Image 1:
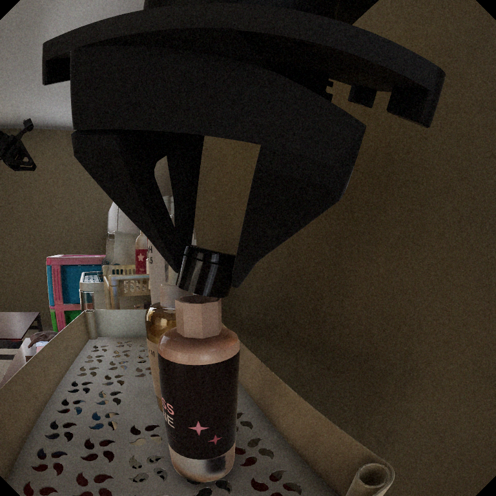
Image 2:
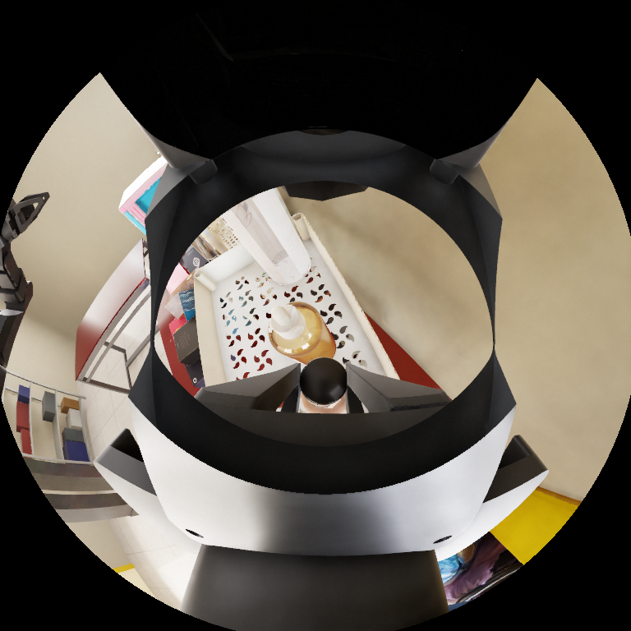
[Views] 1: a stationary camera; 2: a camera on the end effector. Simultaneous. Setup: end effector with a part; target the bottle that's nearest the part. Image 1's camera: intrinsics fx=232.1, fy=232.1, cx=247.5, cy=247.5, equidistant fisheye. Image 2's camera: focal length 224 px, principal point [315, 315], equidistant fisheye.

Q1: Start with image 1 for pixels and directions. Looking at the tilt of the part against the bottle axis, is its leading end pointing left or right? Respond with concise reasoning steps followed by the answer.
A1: Leading end at [202, 289]
10 mm back along its center line: [206, 268]
If it were straight, that would be at [202, 268]
The difference has a component of 4.5 px right
At about 2.09 px/mm, that's 4.5 / 2.09 = 2.2 mm
Its tail end leans asin(2.2 / 10) = 13° that way, so its leading end points left
Answer: Left
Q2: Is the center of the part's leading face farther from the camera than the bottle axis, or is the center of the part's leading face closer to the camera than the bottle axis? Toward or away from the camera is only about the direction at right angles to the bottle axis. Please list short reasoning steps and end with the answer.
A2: Image 1: leading end at [202, 289], bottle at [198, 298]
Image 2: leading end at [322, 385], bottle at [321, 391]
Let g be the gap along the axis, d the offset away from image 1's camera, and s the offset to the right in image 1
s ≈ 2.2 mm
In image 1 it looks 4.5 mm out along the axis: 0.98 g + 0.21 d = 4.5
In image 2 it looks -4.1 mm across the axis (down is positive): -0.85 d - 0.52 s = -4.1
Solving: g = 3.8 mm, d = 3.5 mm
Answer: Farther
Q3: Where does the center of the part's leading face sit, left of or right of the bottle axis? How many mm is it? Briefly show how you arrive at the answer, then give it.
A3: Leading end at [202, 289], bottle at [198, 298]
Gap along the axis ≈ 3.9 mm
Pushed straight on, it lands at [202, 297]
Its miss has a component of 4.6 px right
Scale that way ≈ 2.1 px/mm
Offset = 4.6 / 2.1 = 2.2 mm
Answer: Right, 2.2 mm
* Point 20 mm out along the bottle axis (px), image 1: [197, 255]
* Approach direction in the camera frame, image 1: [0.00, 1.00, 0.00]
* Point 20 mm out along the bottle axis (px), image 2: [313, 389]
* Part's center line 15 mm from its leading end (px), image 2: [322, 382]
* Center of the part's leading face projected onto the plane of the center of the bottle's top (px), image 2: [323, 385]
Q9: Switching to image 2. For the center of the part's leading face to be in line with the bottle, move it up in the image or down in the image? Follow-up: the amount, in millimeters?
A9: Down, 3.8 mm
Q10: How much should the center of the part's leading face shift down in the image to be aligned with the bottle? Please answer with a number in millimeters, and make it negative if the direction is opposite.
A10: +3.8
